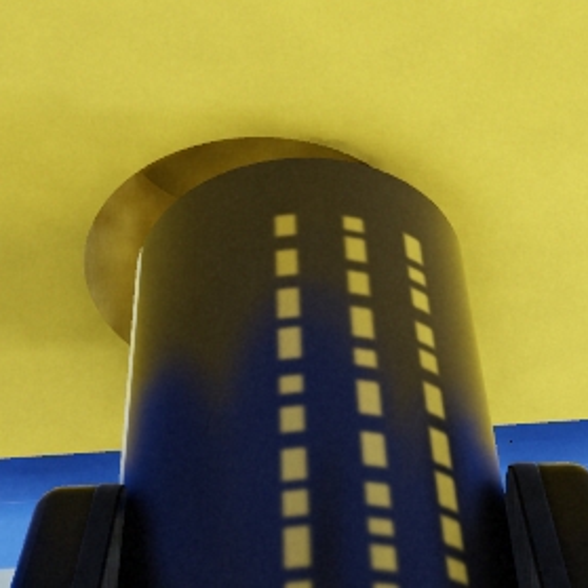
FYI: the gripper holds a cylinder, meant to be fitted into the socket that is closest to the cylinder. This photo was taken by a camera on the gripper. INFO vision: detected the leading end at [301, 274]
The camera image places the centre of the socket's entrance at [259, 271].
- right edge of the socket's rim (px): [431, 267]
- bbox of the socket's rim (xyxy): [85, 136, 431, 384]
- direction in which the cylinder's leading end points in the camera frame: [-0.08, -0.67, 0.73]
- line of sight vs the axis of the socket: 45 degrees
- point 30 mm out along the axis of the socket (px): [260, 530]
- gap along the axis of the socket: 5 mm
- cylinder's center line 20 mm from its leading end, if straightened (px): [307, 444]
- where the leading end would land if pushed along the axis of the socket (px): [300, 240]

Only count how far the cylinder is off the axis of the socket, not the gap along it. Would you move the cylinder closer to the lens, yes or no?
No
